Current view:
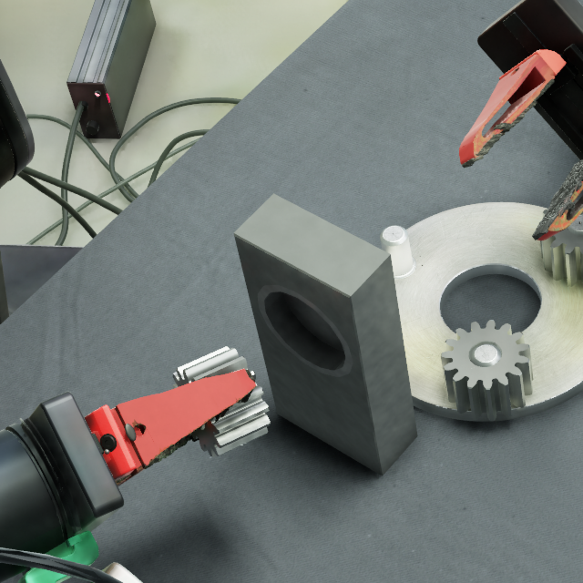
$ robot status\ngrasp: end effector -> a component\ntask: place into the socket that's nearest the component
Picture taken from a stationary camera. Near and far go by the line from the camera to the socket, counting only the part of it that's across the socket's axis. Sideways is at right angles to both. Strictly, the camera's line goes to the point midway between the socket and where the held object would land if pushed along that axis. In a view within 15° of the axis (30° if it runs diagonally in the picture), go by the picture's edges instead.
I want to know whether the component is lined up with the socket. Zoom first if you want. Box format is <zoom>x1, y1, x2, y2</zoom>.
<zoom>150, 250, 380, 480</zoom>
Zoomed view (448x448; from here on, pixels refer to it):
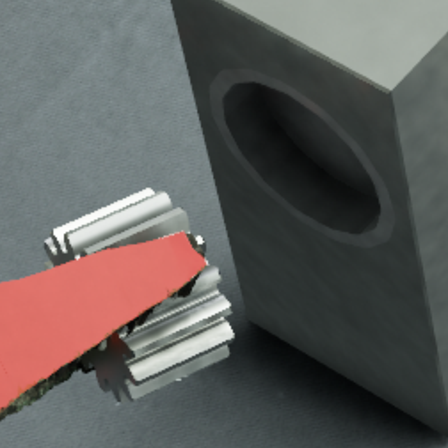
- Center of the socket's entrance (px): [300, 158]
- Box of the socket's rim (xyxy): [223, 82, 380, 234]
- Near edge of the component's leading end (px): [209, 248]
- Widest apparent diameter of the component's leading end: 186 px
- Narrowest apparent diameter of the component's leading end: 61 px
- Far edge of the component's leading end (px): [164, 297]
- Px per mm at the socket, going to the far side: 1.8
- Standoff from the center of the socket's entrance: 40 mm
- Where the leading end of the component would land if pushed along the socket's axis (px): [298, 157]

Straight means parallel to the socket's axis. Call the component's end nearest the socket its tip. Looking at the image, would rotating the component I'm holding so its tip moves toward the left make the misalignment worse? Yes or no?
No
